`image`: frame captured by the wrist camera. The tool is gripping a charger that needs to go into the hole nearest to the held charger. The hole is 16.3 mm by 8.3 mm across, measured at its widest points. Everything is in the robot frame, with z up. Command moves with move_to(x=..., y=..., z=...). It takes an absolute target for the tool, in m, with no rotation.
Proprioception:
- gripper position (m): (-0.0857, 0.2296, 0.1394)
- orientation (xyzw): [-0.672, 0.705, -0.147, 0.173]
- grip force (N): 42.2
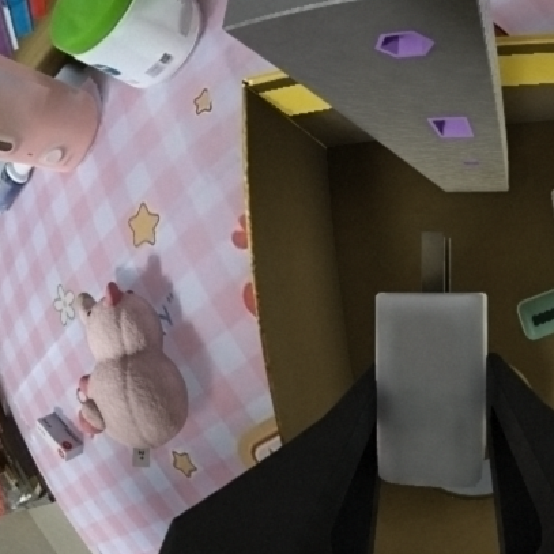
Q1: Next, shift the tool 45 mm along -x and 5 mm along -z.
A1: move_to(x=-0.1307, y=0.2296, z=0.1344)

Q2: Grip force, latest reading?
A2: 42.2 N
